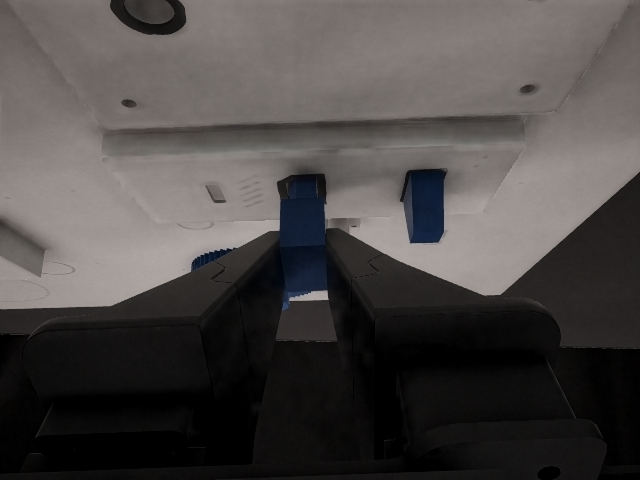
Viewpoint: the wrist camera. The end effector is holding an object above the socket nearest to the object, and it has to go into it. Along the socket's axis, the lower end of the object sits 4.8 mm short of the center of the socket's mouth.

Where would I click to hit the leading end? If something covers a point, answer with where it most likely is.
[304, 196]
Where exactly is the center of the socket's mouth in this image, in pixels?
[302, 190]
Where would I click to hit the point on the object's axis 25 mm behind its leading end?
[305, 263]
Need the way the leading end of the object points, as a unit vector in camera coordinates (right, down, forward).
[-0.02, -0.78, 0.62]
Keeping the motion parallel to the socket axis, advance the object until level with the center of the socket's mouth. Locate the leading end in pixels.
[304, 181]
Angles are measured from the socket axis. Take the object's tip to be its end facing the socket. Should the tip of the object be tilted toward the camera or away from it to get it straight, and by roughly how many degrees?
Toward the camera, 19°
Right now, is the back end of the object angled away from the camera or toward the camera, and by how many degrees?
Toward the camera, 19 degrees
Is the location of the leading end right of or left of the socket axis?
right
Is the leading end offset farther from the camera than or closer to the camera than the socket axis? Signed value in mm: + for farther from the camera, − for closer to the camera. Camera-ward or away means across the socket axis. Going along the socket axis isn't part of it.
-6.7
